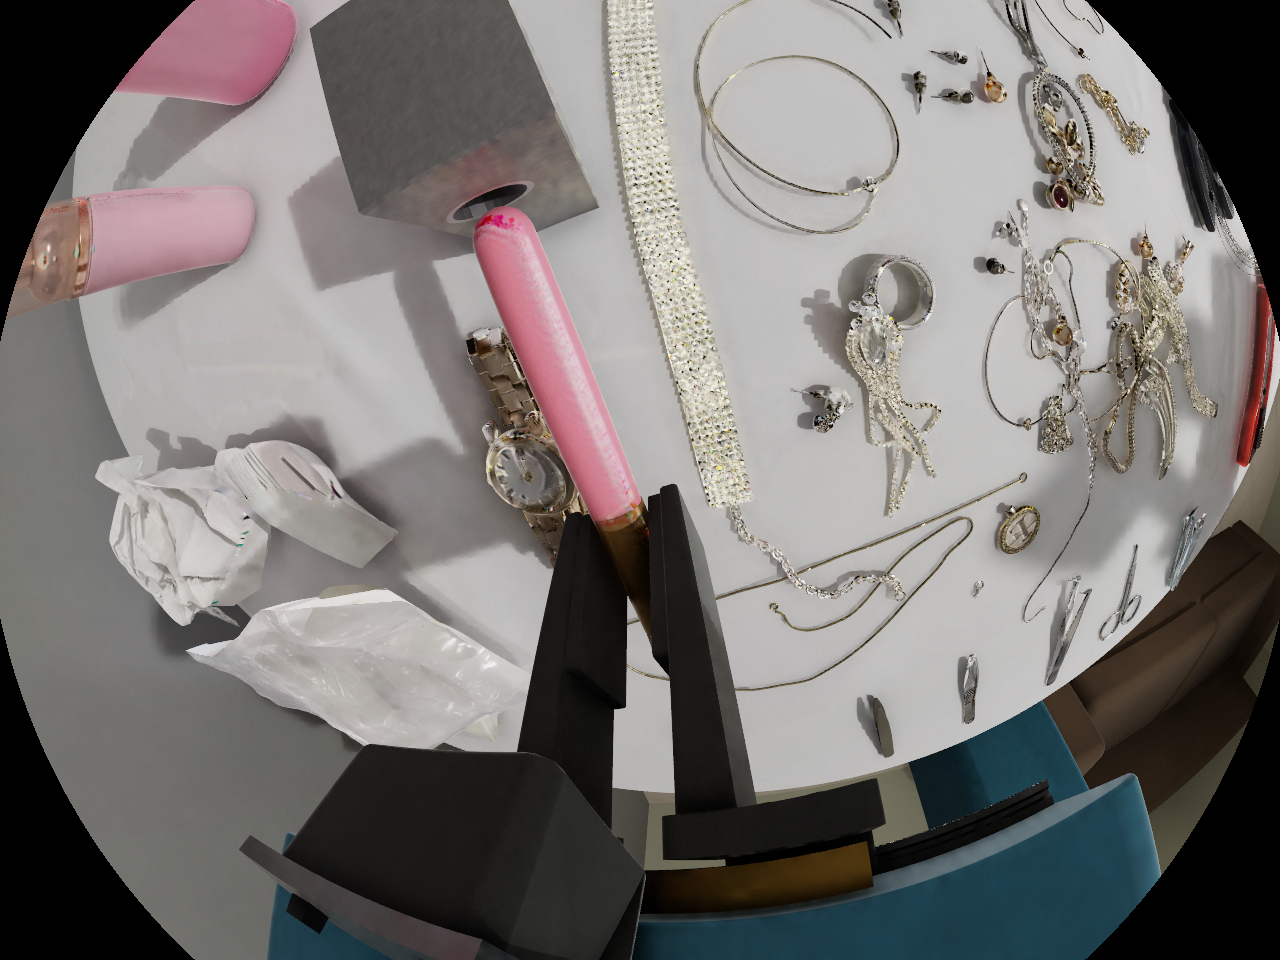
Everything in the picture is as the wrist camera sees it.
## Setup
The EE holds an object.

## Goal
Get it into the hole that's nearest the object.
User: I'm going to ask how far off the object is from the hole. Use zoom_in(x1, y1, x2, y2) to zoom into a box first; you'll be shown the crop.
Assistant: zoom_in(330, 160, 610, 440)
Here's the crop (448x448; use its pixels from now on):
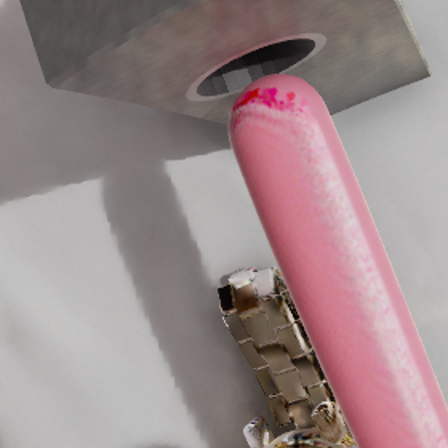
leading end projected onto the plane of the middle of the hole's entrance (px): [257, 74]
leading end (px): [259, 80]
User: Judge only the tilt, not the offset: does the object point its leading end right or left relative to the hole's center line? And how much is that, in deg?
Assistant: 1 deg left
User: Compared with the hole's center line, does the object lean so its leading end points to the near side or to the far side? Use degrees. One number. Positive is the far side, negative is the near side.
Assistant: 2
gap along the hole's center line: 0.9 mm
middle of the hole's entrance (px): [255, 67]
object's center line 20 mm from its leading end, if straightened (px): [313, 217]
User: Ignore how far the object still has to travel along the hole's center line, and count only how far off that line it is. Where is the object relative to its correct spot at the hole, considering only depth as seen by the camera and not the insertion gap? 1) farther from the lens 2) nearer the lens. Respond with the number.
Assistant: 1
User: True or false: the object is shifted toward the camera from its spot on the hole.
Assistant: False
